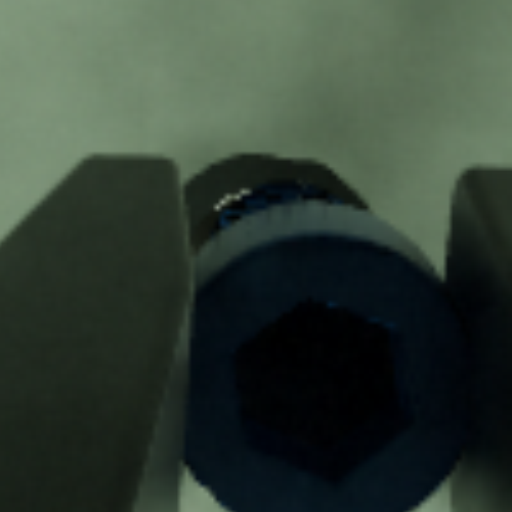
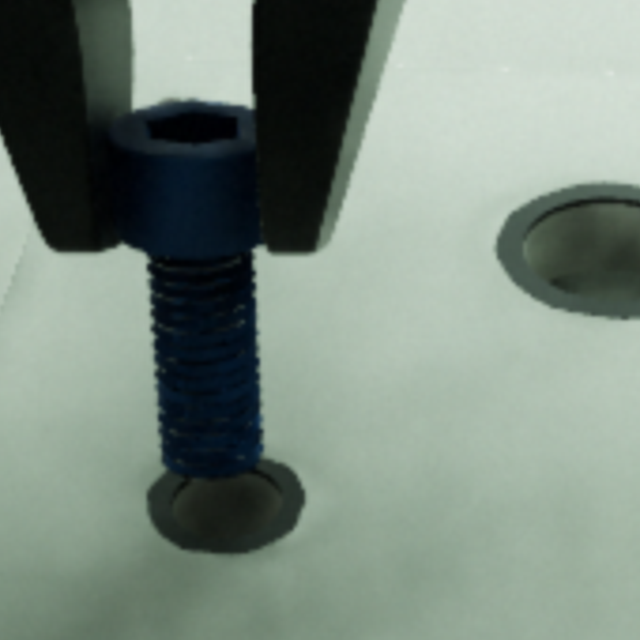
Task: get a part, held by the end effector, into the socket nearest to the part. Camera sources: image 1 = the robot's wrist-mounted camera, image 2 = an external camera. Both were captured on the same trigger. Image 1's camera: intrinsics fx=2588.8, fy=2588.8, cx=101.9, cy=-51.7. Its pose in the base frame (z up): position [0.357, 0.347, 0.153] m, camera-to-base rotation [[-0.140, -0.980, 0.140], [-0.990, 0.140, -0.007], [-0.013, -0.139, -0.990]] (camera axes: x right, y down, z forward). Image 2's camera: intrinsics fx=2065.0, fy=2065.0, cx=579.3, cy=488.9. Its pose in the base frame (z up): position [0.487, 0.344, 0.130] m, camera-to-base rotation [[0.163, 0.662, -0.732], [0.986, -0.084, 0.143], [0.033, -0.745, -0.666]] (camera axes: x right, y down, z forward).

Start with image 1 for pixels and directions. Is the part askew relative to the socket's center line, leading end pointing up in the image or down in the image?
Up
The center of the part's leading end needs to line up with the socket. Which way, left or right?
Left
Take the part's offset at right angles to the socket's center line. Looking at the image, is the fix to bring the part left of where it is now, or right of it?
The fix is to bring it left.
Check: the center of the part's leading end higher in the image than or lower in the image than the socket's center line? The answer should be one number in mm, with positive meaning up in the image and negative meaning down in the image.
0.7
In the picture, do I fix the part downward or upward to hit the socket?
Fix it downward in the picture.
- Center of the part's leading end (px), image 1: [286, 257]
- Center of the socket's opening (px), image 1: [269, 273]
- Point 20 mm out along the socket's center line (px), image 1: [291, 267]
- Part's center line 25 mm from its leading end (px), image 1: [316, 371]
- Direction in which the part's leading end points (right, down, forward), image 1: [0.02, -0.07, 1.00]
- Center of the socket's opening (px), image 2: [226, 501]
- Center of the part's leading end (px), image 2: [212, 459]
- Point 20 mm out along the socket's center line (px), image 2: [205, 306]
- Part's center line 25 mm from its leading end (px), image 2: [195, 165]
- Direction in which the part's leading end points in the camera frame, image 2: [-0.04, 0.87, 0.50]
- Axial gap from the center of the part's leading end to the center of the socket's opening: 5.2 mm
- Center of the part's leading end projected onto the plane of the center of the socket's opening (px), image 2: [218, 507]
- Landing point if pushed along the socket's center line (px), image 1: [280, 259]
